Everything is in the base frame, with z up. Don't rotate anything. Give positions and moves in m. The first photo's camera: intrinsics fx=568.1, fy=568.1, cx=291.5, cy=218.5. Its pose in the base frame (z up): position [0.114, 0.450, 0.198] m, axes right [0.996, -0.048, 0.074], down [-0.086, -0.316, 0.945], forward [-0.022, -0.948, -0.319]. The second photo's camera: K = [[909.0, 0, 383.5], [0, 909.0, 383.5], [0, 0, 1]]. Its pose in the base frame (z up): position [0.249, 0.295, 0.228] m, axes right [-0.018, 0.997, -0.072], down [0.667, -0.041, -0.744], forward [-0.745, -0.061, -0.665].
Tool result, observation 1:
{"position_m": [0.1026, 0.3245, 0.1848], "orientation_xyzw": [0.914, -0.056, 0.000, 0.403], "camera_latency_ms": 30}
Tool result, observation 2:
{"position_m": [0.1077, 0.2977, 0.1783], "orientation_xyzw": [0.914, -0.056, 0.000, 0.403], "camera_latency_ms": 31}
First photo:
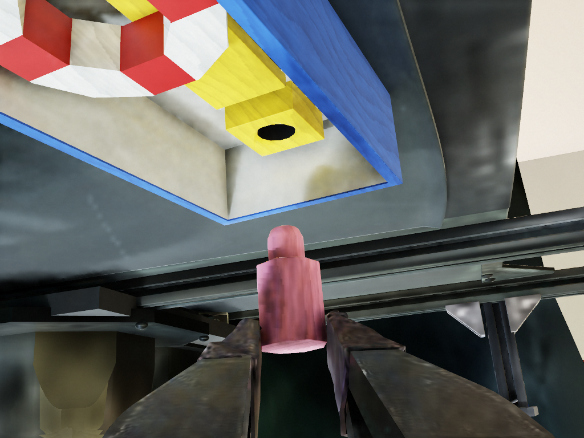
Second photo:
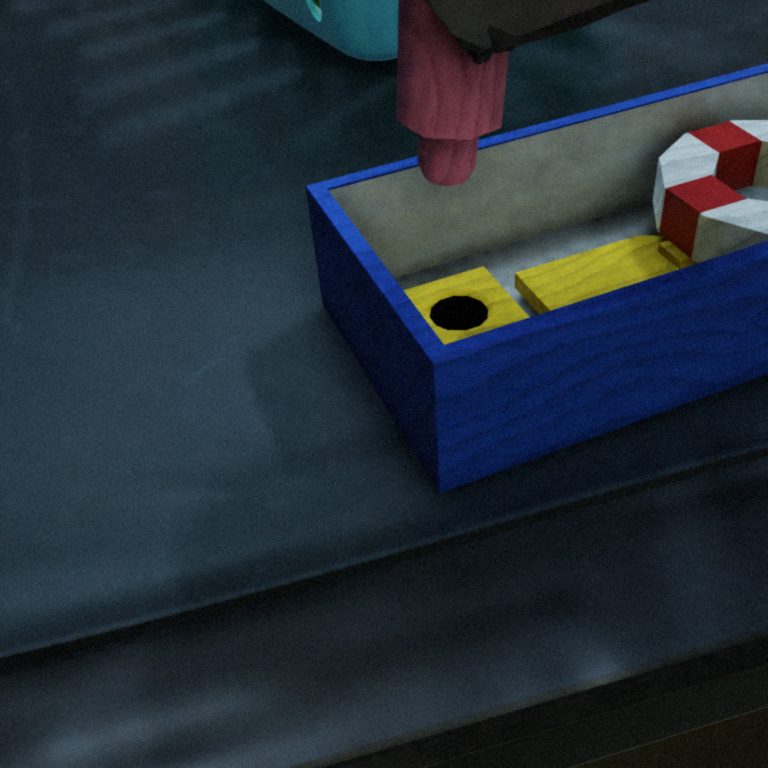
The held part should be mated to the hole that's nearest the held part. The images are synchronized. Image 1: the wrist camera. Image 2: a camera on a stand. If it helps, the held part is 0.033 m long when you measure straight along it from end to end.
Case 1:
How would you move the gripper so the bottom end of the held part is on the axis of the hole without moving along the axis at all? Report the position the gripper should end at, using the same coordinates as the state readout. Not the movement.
[0.1075, 0.2994, 0.1783]
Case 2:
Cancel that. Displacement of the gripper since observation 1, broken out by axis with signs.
[0.0051, -0.0268, -0.0065]
